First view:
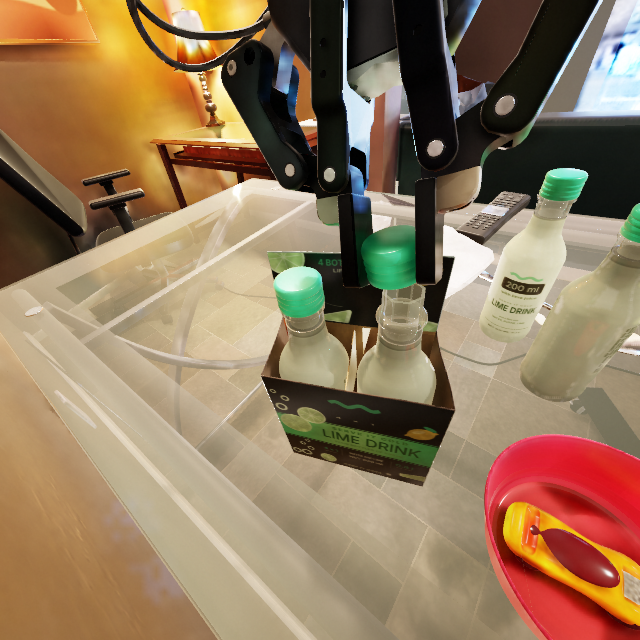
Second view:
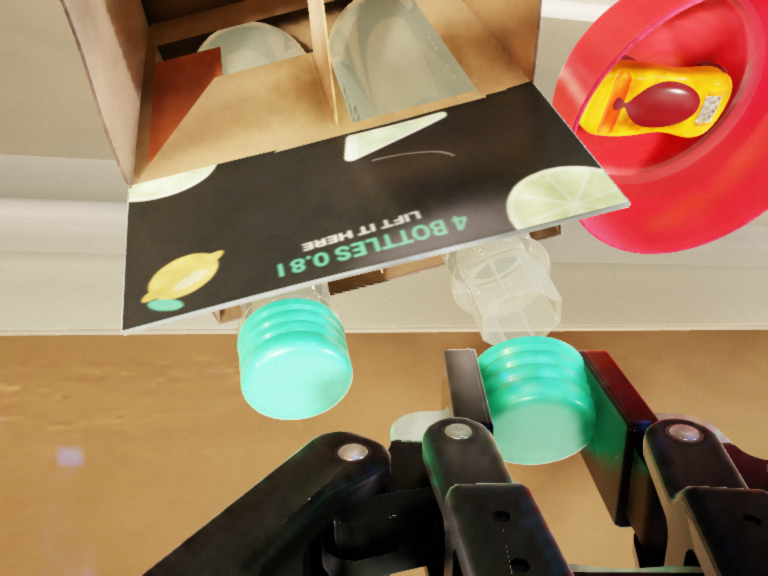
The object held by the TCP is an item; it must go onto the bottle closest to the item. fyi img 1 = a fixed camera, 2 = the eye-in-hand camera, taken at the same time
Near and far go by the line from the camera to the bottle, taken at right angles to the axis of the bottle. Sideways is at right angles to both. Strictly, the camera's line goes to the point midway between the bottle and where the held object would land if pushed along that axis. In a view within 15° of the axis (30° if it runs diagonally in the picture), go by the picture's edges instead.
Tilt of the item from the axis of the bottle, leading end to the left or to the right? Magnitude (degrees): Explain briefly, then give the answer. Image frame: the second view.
Leading end at [526, 371]
10 mm back along its center line: [532, 407]
If it were straight, that would be at [542, 405]
The difference has a component of 9.7 px to the left
At about 4.67 px/mm, that's 9.7 / 4.67 = 2.1 mm
Its rear end leans asin(2.1 / 10) = 12° that way, so its leading end points to the right
Answer: Right, 12°

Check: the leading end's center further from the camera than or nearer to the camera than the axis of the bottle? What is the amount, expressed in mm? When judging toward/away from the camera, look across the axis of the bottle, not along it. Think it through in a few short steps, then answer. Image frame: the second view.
The second view: leading end at [526, 371], bottle at [522, 319]
The first view: leading end at [397, 273], bottle at [403, 290]
Let g be the gap along the axis, d the offset away from the second view's camera, and s the offset to the right in the second view
s ≈ -4.4 mm
In the second view it looks 10.9 mm out along the axis: 0.75 g + 0.66 d + 0.01 s = 10.9
In the first view it looks 7.5 mm out along the axis: 0.8 g - 0.58 d + 0.15 s = 7.5
Solving: g = 12.2 mm, d = 2.7 mm
Answer: Further, 2.7 mm

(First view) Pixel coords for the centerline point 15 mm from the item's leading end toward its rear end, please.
[391, 242]

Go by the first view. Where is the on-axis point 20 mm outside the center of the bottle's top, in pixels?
[407, 253]

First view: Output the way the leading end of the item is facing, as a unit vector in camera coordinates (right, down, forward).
[0.32, 0.73, 0.60]

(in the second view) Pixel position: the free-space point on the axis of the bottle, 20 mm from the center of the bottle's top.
[553, 382]

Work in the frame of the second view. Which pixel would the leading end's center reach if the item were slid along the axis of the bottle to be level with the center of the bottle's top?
[508, 334]

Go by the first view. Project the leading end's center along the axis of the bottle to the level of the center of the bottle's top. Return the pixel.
[395, 295]
